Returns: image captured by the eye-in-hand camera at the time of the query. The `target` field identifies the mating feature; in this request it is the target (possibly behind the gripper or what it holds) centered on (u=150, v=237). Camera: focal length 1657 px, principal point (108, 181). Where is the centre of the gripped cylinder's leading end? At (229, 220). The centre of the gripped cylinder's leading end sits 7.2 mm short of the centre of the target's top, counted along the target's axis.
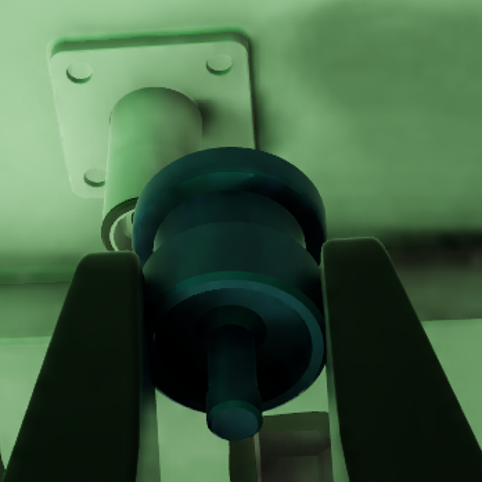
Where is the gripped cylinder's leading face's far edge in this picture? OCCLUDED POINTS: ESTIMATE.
(226, 294)
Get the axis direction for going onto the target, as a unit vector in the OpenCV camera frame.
[0.05, -0.66, 0.75]
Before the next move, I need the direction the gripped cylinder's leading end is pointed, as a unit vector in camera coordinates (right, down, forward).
[0.05, -0.59, 0.81]
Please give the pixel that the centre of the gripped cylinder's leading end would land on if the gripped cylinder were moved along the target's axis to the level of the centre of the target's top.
(228, 158)
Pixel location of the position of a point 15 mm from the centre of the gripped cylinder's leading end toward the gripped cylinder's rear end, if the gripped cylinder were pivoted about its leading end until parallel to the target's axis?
(229, 366)
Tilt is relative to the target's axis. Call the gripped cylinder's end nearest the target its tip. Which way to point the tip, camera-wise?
Toward the camera.
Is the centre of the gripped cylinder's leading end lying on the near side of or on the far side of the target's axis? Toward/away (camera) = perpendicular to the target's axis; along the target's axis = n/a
near side
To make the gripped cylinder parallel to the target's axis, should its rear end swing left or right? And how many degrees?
0 deg
